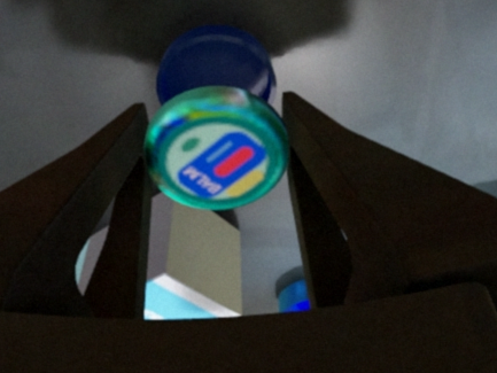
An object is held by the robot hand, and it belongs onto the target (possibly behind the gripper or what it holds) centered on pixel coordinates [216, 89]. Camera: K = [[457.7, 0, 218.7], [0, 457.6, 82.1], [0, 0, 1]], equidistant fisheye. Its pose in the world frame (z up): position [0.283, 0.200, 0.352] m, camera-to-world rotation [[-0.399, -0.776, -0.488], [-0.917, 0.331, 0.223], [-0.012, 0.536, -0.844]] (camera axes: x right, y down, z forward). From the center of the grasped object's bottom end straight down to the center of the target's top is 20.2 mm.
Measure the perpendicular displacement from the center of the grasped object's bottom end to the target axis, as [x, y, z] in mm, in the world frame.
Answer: [4.0, -1.2, 0.0]

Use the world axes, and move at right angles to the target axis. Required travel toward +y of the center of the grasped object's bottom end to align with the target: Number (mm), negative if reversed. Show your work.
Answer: Move to the right ≈ -0.6 mm, along [-0.42, -0.91, 0.00]
Move further from the camera ≈ -4.1 mm, along [-0.91, 0.42, 0.00]
y: -0.6 × -0.91 + -4.1 × 0.42 = -1.2 mm
Final answer: -1.2

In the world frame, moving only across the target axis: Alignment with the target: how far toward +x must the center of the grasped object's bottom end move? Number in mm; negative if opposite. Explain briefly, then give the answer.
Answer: Move to the right ≈ -0.6 mm, along [-0.42, -0.91, 0.00]
Move further from the camera ≈ -4.1 mm, along [-0.91, 0.42, 0.00]
x: -0.6 × -0.42 + -4.1 × -0.91 = 4.0 mm
Final answer: 4.0

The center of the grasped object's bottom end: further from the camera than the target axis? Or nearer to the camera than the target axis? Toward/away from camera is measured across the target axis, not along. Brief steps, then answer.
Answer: Leading end at (216, 146), target at (216, 89)
Gap along the axis ≈ 20.2 mm
Pushed straight on, it lands at (217, 101)
Its miss has a component of 11.9 px further from the camera
Scale that way ≈ 2.88 px/mm
Offset = 11.9 / 2.88 = 4.1 mm
Final answer: further

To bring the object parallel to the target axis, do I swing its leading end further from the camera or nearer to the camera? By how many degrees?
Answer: nearer, 1°

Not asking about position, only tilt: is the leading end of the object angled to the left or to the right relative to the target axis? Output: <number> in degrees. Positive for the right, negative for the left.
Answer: -2

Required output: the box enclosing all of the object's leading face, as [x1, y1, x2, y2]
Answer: [146, 86, 287, 195]

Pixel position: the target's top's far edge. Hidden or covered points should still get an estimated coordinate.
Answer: (214, 136)

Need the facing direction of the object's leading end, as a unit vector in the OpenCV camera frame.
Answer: [-0.02, -0.53, 0.85]
